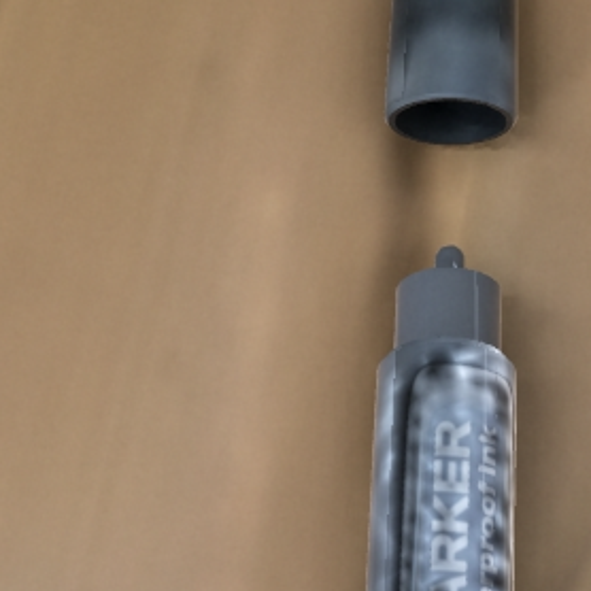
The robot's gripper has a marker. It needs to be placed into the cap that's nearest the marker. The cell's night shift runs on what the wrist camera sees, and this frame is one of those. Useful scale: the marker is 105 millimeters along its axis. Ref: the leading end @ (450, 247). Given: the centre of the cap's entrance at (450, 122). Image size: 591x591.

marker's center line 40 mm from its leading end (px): (441, 513)
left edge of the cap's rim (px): (394, 122)
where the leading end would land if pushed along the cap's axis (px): (454, 114)
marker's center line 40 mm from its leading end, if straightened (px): (441, 529)
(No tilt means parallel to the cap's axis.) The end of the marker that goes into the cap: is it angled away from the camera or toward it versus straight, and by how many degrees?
Away from the camera, 14°
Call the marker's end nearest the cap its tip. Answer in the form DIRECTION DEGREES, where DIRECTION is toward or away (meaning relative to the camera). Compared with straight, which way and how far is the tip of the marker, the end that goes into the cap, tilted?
away 14
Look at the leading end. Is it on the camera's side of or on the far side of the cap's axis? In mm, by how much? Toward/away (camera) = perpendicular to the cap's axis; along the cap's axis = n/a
camera's side, 3 mm
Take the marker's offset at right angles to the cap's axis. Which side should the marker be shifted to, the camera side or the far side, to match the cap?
The far side, 3 mm.
